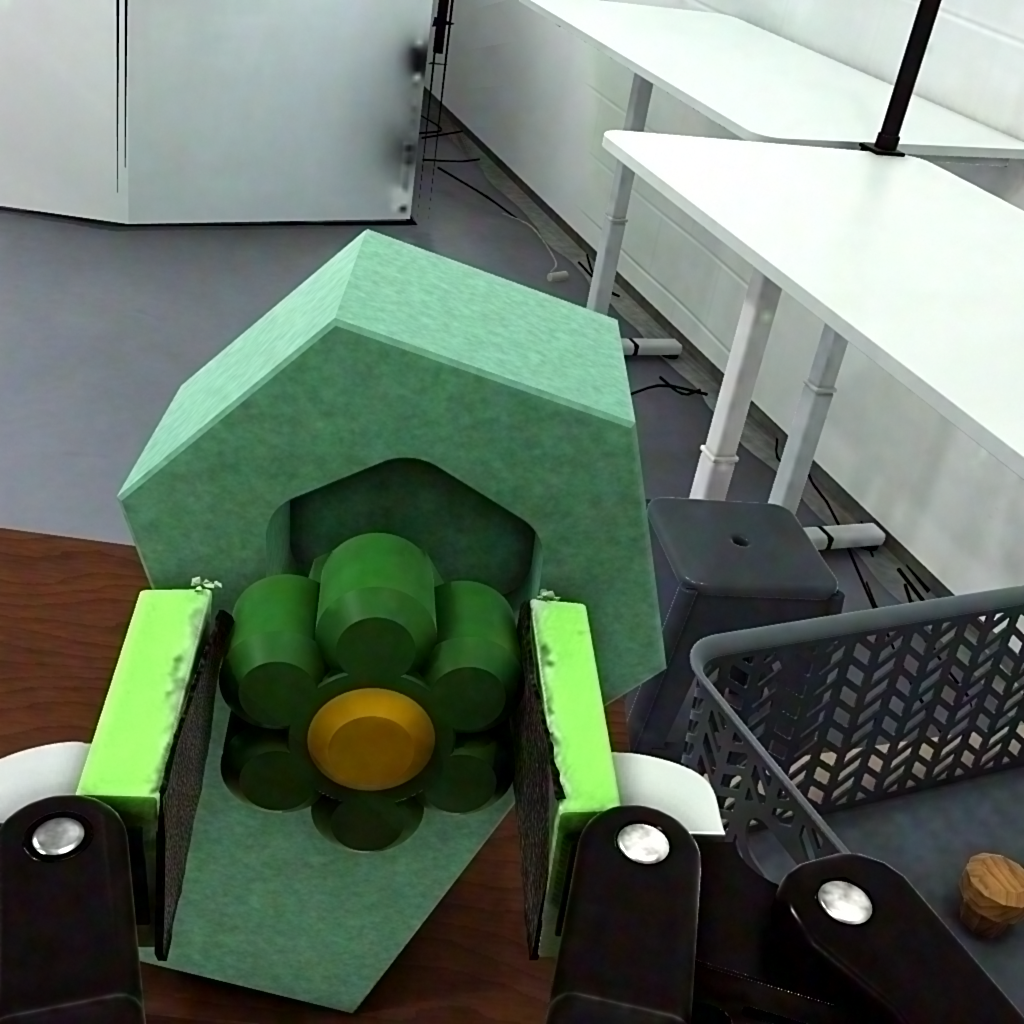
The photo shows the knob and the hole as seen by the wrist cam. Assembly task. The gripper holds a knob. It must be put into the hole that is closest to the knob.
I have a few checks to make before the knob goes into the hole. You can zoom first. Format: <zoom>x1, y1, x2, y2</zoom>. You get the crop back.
<zoom>140, 280, 690, 830</zoom>
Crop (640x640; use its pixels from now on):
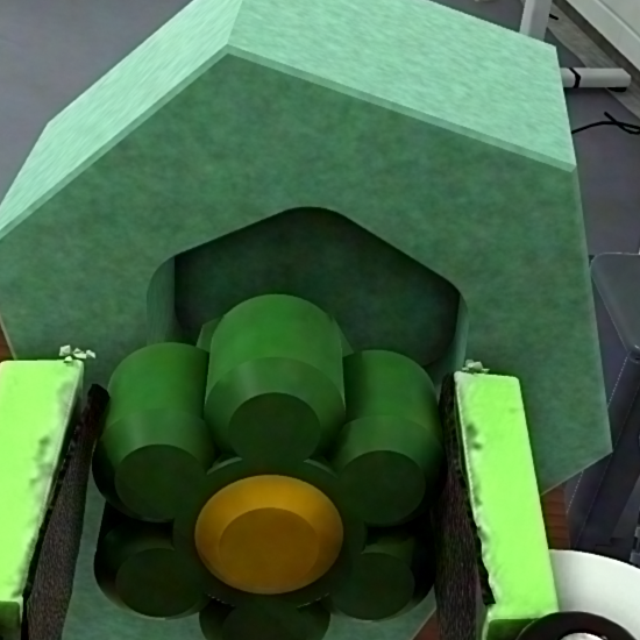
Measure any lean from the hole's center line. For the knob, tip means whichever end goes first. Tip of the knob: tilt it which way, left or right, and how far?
4.7° to the right
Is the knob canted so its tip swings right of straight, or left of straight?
Left
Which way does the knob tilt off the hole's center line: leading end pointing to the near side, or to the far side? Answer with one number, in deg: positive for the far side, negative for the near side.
4.6
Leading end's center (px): [273, 373]
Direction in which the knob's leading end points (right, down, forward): [-0.09, -0.45, 0.89]
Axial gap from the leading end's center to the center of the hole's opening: 3 mm
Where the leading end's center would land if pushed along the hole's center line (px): [276, 360]
